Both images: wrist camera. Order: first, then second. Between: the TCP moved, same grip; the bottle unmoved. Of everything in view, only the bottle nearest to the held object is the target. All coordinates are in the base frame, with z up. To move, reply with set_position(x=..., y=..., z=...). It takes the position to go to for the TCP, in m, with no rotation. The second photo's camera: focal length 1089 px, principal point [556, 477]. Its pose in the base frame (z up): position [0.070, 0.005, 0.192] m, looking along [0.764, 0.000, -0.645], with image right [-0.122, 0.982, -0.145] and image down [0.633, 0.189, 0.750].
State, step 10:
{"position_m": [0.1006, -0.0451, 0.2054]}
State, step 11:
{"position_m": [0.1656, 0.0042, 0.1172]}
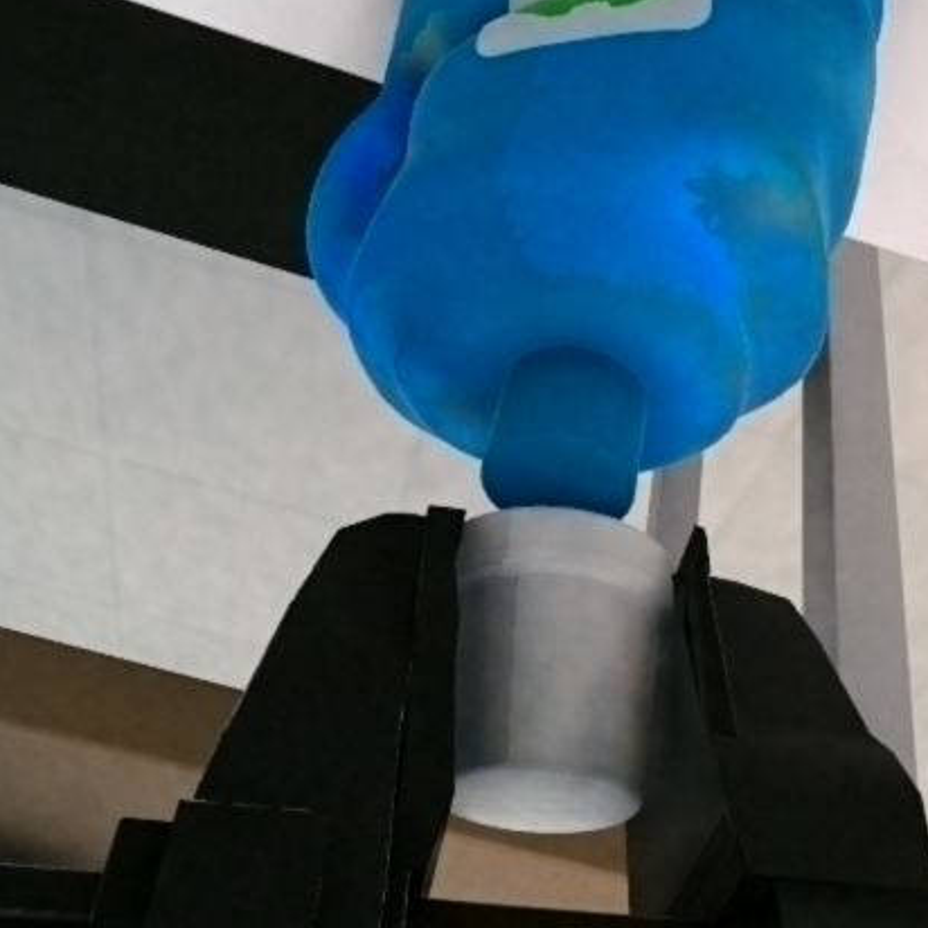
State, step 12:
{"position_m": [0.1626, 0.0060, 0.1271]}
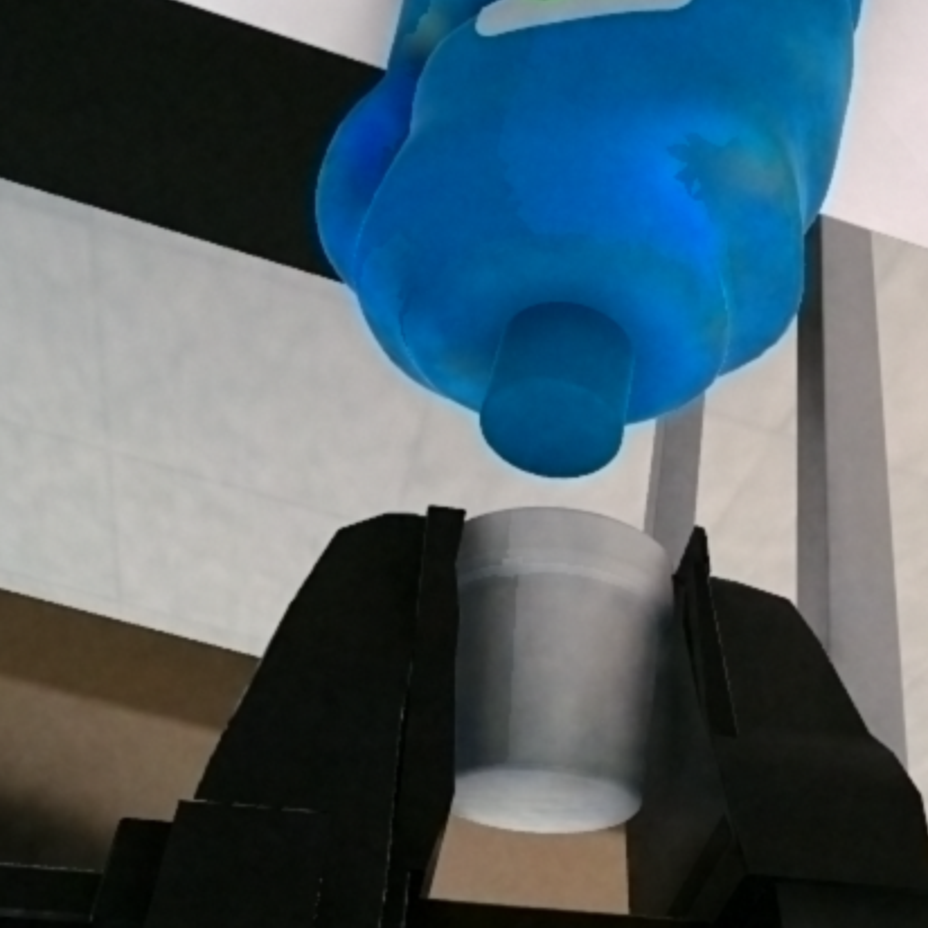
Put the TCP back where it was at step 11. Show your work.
Now at [0.1626, 0.0060, 0.1271]
Move by [0.0030, -0.0018, -0.0099]
x: 0.1626 + 0.0030 = 0.1656
y: 0.0060 - 0.0018 = 0.0042
z: 0.1271 - 0.0099 = 0.1172
Answer: set_position(x=0.1656, y=0.0042, z=0.1172)

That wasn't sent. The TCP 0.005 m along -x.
set_position(x=0.1576, y=0.0060, z=0.1271)
